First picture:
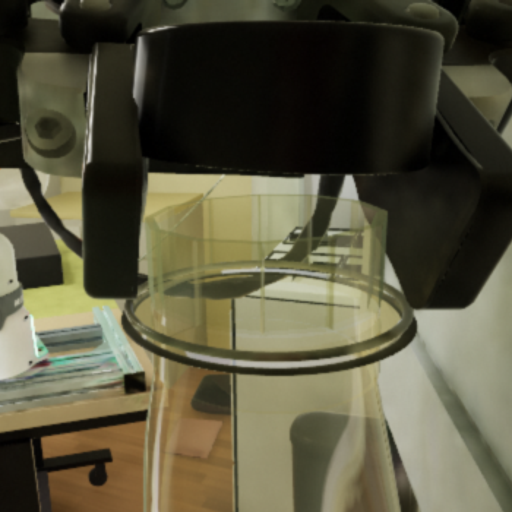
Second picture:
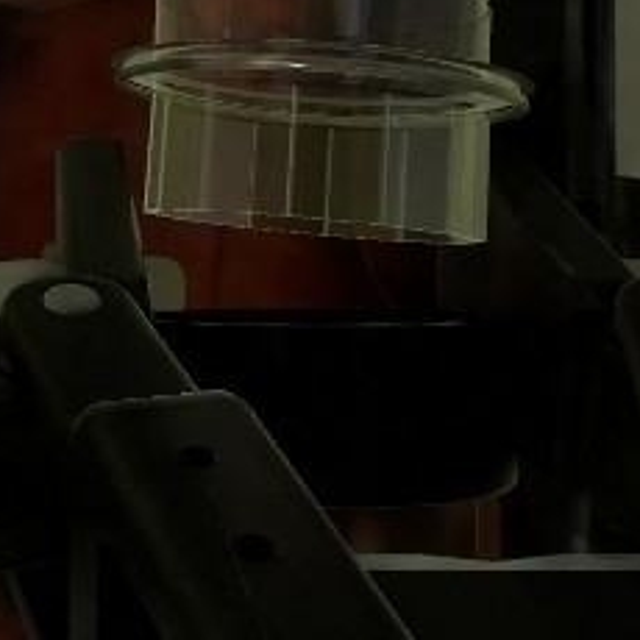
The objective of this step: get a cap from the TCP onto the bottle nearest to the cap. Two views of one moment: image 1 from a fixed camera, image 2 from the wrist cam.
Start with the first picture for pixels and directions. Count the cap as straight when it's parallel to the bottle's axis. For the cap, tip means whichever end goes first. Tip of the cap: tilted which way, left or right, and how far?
6° to the left

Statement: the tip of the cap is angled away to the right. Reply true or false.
false

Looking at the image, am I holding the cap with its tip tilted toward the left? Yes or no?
Yes

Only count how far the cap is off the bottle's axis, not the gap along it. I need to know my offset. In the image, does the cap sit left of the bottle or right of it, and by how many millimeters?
Right of it, 1.2 mm

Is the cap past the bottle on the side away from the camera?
No

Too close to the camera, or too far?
Too close.

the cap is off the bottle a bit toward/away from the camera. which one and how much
toward, 1.5 mm
